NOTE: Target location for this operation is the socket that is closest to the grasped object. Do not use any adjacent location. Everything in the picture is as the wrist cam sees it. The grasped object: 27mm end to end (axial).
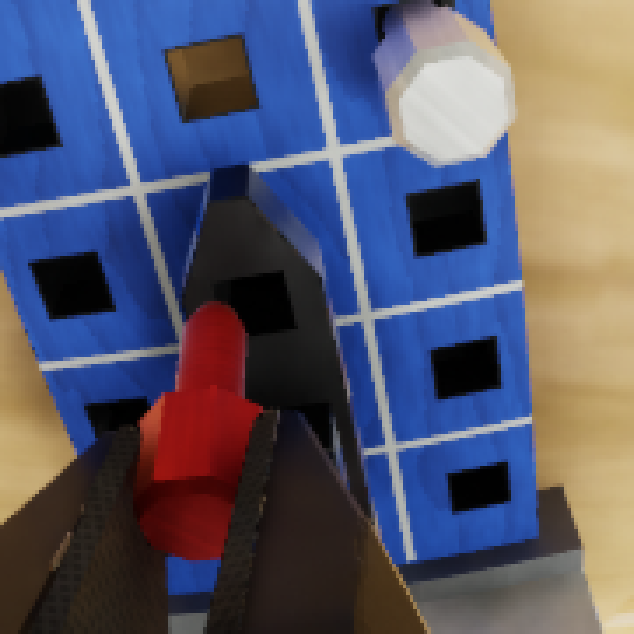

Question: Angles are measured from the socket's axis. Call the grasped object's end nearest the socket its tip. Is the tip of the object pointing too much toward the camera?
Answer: Yes

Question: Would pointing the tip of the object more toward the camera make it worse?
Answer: Yes

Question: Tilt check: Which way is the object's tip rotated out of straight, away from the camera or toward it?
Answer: The tip is rotated 6° toward the camera.

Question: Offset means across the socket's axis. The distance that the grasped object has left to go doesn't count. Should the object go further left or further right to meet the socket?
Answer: right

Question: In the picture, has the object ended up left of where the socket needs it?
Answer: Yes

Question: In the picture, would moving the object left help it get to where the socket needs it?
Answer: No
